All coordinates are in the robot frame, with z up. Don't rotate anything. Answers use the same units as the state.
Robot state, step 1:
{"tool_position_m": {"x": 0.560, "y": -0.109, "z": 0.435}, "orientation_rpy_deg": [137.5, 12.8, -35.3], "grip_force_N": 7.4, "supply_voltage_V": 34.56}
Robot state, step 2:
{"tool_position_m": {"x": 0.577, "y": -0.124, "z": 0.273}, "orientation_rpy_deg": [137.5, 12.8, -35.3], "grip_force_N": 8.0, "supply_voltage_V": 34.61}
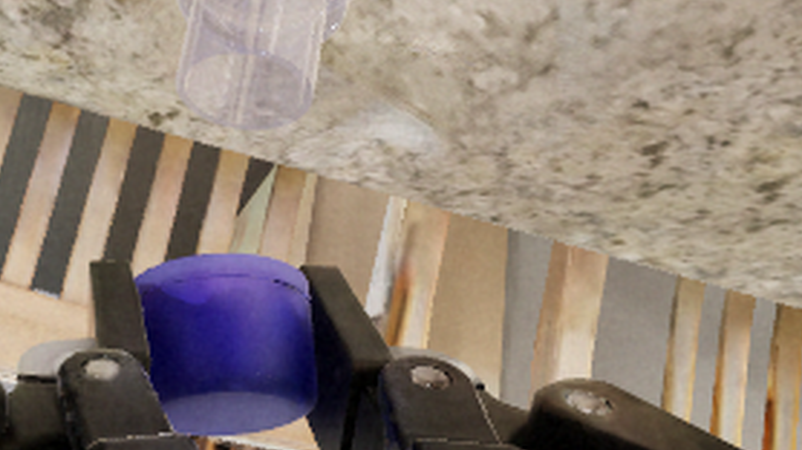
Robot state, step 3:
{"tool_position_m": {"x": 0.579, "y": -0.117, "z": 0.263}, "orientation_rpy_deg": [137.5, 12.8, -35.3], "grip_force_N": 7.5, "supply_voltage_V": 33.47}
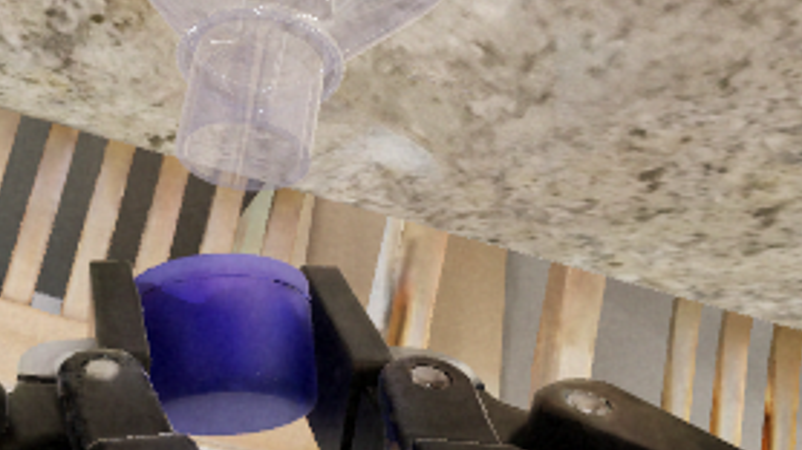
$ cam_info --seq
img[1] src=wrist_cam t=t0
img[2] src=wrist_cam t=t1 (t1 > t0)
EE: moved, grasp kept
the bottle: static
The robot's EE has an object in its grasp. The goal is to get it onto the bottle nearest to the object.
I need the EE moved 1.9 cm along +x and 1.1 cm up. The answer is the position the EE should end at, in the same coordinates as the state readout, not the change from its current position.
{"x": 0.598, "y": -0.117, "z": 0.274}
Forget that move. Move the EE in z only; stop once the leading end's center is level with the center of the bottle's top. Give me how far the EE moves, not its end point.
{"x": 0.000, "y": 0.000, "z": -0.029}
